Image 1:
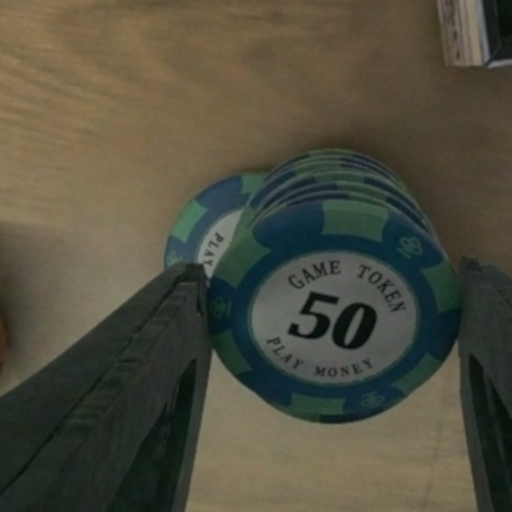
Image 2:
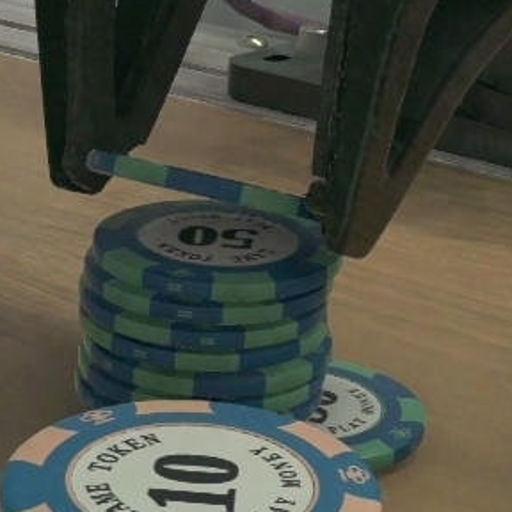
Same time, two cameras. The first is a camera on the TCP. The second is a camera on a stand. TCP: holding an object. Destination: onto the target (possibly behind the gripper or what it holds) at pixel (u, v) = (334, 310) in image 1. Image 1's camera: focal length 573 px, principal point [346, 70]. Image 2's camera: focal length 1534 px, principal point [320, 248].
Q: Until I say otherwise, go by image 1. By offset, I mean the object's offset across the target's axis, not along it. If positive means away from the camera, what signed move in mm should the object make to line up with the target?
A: +3.8 mm
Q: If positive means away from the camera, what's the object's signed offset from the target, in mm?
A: -3.8 mm
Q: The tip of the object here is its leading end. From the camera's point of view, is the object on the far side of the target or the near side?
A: The near side
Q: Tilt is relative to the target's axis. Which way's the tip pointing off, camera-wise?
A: Toward the camera.
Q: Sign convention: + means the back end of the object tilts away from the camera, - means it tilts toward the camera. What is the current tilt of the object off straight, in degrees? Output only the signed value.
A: +20
